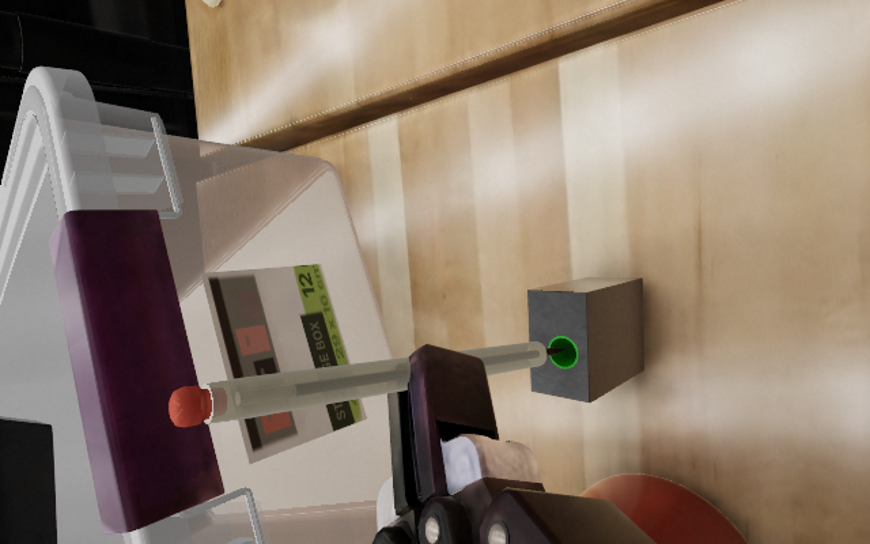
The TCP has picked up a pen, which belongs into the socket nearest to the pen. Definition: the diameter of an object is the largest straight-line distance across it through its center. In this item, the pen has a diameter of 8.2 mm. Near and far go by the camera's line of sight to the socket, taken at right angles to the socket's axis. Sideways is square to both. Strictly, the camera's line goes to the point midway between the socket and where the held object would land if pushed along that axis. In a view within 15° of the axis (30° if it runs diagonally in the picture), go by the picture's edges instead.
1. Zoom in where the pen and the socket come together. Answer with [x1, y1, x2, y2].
[480, 270, 620, 410]
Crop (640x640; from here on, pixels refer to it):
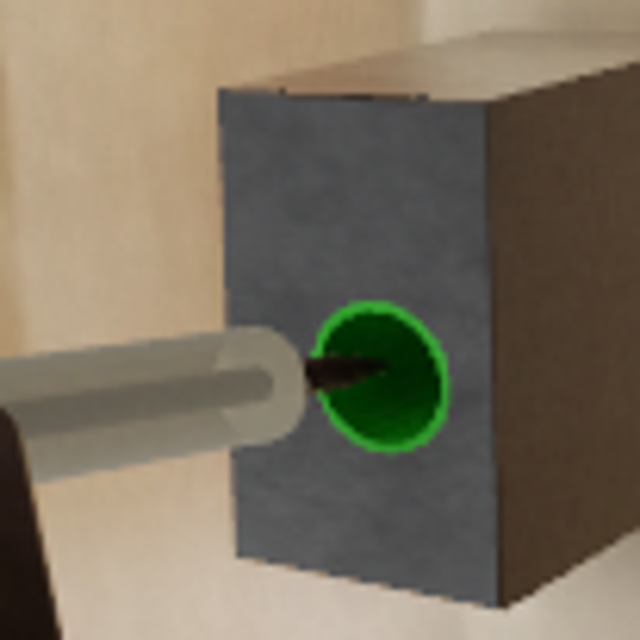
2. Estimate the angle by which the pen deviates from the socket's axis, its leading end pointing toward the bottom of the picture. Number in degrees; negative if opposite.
8
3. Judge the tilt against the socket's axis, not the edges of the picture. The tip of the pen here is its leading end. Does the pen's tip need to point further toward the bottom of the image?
No
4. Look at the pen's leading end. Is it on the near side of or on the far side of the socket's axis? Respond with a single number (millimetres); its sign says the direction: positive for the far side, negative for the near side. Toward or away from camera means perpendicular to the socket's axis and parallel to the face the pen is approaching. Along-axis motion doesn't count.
-1
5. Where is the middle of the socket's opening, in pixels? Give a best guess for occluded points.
(379, 377)
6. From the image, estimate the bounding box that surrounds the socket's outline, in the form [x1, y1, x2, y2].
[320, 310, 441, 444]
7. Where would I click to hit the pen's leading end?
(384, 364)
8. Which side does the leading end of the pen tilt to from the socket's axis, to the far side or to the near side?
Near side
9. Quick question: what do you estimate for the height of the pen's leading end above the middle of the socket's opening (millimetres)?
1
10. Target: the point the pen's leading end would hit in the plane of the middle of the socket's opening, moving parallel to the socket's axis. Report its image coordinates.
(388, 363)
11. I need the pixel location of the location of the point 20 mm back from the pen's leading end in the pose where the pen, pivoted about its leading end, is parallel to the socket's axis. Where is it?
(245, 422)
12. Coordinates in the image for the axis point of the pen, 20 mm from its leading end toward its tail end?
(225, 389)
